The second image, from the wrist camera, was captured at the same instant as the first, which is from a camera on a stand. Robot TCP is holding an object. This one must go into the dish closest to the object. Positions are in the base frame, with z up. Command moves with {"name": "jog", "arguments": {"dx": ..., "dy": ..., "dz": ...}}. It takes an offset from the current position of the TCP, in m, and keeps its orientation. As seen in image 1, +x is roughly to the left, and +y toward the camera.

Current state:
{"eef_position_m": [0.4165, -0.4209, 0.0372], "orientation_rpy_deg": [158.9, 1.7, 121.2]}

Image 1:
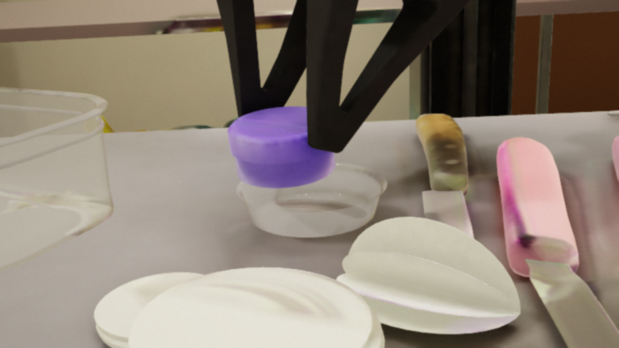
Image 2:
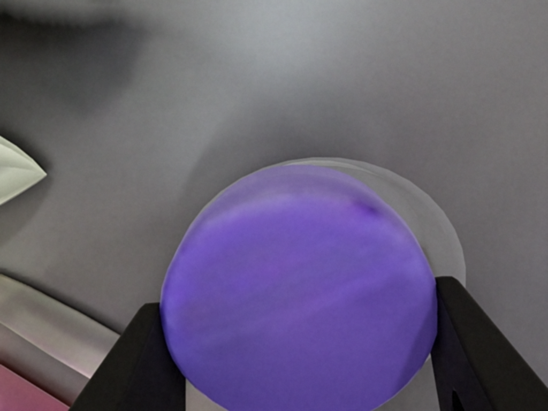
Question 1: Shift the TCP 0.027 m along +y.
{"name": "jog", "arguments": {"dx": 0.0000, "dy": 0.0270, "dz": 0.0000}}

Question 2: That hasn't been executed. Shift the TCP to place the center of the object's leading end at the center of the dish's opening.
{"name": "jog", "arguments": {"dx": -0.0107, "dy": -0.0099, "dz": -0.0113}}
